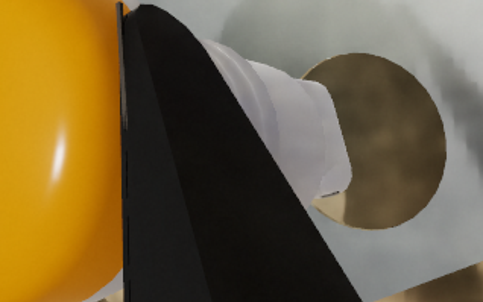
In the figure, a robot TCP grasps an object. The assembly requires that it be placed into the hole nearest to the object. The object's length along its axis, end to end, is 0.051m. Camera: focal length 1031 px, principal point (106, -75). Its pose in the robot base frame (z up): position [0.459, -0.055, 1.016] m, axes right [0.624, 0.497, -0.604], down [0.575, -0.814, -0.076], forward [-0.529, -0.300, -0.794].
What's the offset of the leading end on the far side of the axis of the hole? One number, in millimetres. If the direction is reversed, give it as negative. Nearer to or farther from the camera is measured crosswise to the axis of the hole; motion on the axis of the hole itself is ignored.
0.2
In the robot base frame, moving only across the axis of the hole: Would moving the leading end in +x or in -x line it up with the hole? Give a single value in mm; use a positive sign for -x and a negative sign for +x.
-0.4
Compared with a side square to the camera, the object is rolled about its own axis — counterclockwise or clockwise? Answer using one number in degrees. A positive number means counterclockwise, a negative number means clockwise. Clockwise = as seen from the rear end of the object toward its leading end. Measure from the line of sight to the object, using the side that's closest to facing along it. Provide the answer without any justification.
18.7
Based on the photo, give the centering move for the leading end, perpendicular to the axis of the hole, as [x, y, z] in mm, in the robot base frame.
[0.4, -0.1, 0.0]
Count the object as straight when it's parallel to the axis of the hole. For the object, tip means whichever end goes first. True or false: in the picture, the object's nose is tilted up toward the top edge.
False
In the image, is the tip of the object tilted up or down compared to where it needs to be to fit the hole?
down
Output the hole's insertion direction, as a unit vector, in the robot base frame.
[0.00, 0.00, -1.00]
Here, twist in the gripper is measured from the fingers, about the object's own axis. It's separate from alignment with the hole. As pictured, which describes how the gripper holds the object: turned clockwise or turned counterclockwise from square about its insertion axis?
It's held turned clockwise from square.
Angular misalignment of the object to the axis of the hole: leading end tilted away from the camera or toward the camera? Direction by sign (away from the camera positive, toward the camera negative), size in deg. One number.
-1.8
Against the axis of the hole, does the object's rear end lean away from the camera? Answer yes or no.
Yes
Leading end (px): (293, 151)
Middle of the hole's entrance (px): (359, 140)
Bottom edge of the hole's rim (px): (383, 230)
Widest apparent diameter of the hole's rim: 182 px
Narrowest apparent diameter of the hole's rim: 160 px
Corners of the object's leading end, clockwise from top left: (231, 118), (333, 82), (362, 186), (254, 218)
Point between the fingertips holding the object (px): (15, 101)
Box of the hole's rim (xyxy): [281, 52, 446, 230]
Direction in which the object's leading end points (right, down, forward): [0.65, 0.19, 0.74]
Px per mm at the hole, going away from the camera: 7.5
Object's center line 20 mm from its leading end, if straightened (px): (196, 171)
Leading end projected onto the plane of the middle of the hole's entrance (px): (357, 137)
